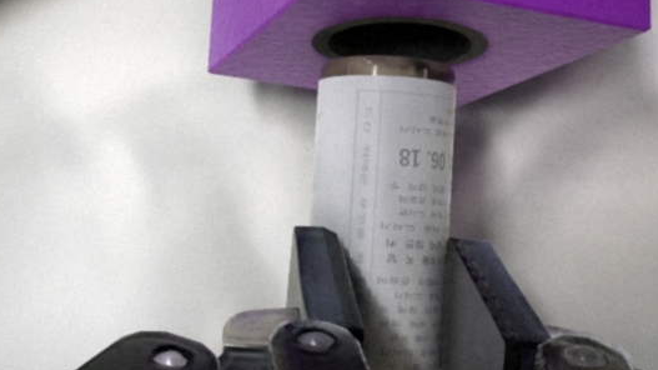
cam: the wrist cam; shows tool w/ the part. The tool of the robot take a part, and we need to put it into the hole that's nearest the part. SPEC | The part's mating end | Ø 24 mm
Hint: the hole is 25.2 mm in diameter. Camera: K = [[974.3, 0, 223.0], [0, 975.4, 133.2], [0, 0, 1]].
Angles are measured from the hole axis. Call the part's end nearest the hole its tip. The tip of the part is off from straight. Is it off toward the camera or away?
toward
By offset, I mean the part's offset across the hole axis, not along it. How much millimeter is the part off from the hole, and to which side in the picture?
1.8 mm to the left
